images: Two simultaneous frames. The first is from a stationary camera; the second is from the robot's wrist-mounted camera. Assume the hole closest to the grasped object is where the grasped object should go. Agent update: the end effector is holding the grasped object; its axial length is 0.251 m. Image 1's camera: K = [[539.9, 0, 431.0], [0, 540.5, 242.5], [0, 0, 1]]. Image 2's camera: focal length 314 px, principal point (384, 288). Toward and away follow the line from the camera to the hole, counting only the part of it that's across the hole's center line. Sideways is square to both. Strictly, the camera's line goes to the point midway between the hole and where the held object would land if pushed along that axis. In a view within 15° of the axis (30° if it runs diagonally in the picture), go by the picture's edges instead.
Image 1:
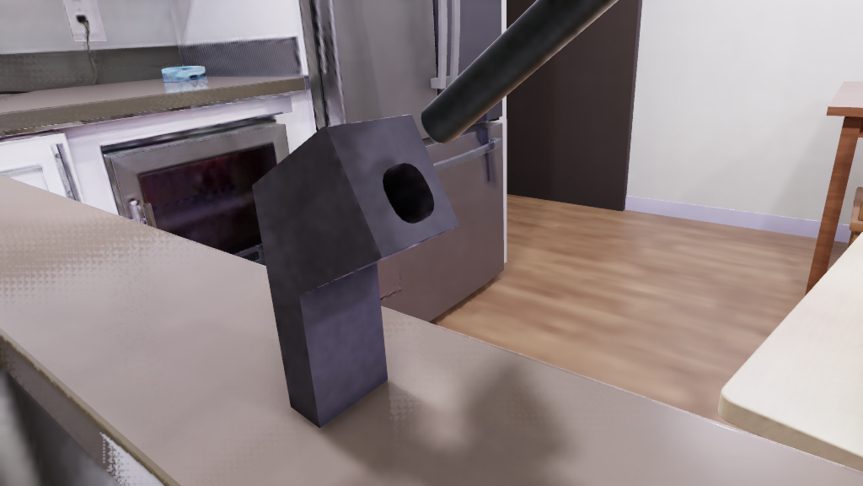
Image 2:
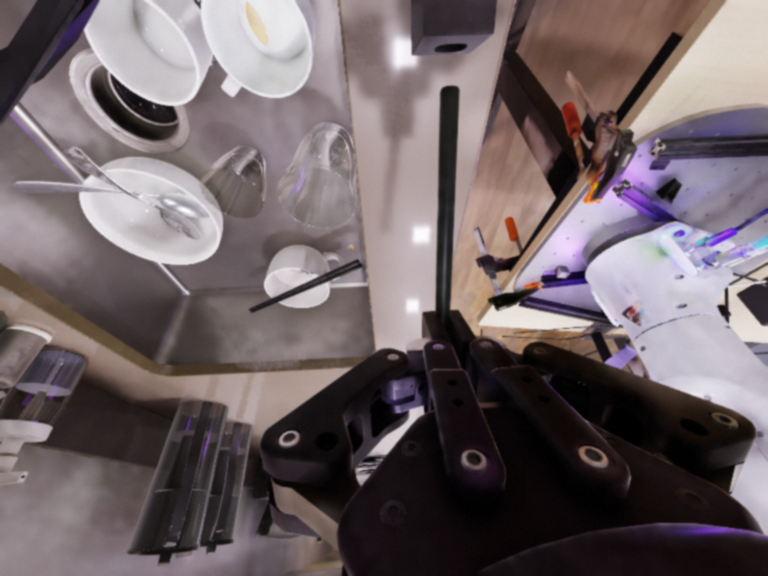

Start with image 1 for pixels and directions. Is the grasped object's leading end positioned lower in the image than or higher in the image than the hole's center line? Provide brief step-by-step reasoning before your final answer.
Leading end at (434, 129), hole at (409, 192)
Gap along the axis ≈ 14.6 mm
Pushed straight in, it lands at (388, 159)
Its miss has a component of 39.7 px toward the top of the picture
Scale that way ≈ 4.75 px/mm
Offset = 39.7 / 4.75 = 8.4 mm
So: Higher

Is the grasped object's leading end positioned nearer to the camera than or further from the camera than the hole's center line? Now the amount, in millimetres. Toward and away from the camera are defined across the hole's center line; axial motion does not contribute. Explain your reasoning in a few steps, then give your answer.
Image 1: leading end at (434, 129), hole at (409, 192)
Image 2: leading end at (449, 87), hole at (450, 48)
Let g be the gap along the axis, d the offset away from image 1's camera, and s the offset downward in image 1
s ≈ -8.3 mm
In image 1 it looks 10.2 mm out along the axis: 0.73 g + 0.68 d + 0.03 s = 10.2
In image 2 it looks 0.3 mm across the axis (right is positive): 1.0 d - 0.06 s = 0.3
Solving: g = 14.5 mm, d = -0.2 mm
So: Nearer, 0.2 mm

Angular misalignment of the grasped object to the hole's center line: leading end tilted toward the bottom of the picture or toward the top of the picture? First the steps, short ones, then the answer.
Leading end at (434, 129)
30 mm back along its center line: (551, 23)
If it were straight, that would be at (564, 44)
The difference has a component of 25.1 px toward the top of the picture
At about 6.63 px/mm, that's 25.1 / 6.63 = 3.8 mm
Its back end leans asin(3.8 / 30) = 7° that way, so its leading end points toward the bottom of the picture
So: Down
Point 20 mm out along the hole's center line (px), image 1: (477, 155)
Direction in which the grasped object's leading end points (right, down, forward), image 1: [-0.60, 0.40, 0.70]
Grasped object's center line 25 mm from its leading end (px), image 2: (447, 154)
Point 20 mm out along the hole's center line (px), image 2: (448, 104)
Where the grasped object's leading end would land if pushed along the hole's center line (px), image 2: (451, 42)
